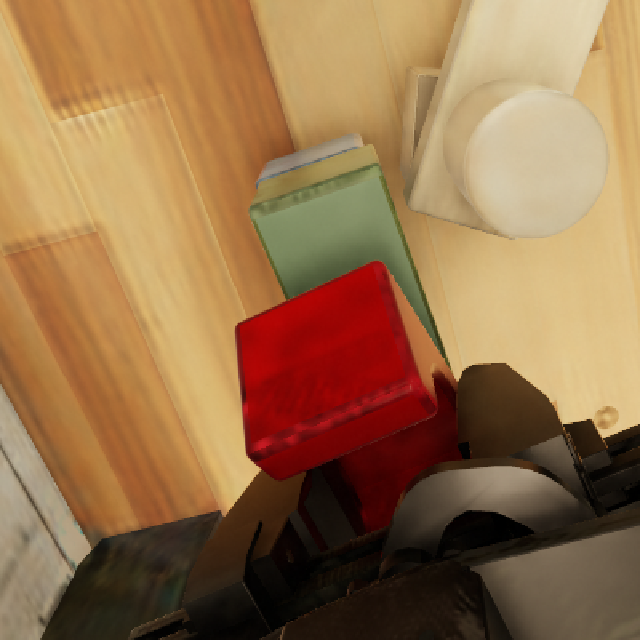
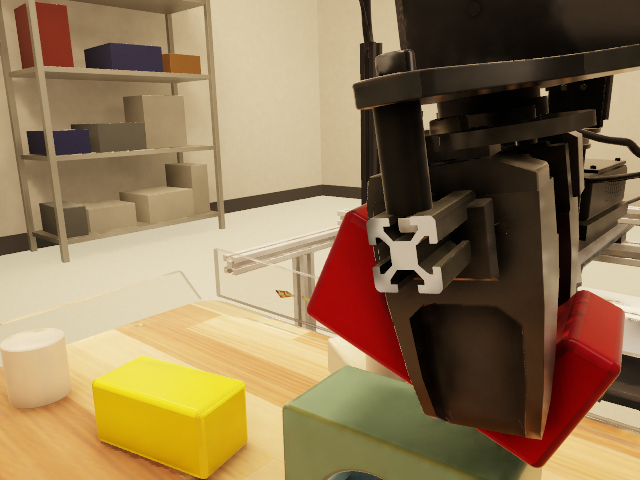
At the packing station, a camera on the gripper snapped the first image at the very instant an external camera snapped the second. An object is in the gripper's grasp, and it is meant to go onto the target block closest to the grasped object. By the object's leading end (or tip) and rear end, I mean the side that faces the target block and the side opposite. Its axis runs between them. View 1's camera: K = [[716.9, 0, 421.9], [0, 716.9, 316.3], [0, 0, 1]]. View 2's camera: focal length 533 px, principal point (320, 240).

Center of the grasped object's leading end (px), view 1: (371, 374)
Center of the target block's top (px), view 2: (407, 412)
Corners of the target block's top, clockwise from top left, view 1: (244, 211), (380, 163), (463, 400), (345, 440)

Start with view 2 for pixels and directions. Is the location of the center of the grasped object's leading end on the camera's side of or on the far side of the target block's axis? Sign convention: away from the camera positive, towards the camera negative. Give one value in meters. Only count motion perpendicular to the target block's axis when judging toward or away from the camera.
-0.0040

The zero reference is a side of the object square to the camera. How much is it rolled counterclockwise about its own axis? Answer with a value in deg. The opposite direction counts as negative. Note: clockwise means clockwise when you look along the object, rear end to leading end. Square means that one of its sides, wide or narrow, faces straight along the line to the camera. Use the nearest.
-4
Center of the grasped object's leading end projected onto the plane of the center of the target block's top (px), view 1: (368, 340)

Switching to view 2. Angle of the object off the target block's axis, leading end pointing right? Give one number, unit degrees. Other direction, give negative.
-23

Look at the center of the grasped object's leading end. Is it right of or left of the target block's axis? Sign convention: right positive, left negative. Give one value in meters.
0.0058

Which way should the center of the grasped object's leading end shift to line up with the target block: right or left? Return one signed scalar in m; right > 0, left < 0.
-0.0058
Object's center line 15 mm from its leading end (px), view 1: (386, 433)

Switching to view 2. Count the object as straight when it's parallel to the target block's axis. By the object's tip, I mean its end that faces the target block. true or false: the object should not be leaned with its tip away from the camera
true

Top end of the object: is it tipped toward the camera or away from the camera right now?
toward
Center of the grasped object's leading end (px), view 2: (432, 358)
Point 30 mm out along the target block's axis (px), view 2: (408, 301)
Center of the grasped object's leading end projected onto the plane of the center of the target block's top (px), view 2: (430, 422)
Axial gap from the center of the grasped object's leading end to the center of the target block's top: 0.0172 m
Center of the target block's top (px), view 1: (361, 312)

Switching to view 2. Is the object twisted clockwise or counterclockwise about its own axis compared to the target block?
Counterclockwise

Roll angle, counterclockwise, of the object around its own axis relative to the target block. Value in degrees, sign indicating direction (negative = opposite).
7
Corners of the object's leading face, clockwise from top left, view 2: (301, 314), (357, 275), (557, 401), (538, 476)
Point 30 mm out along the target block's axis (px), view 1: (367, 372)
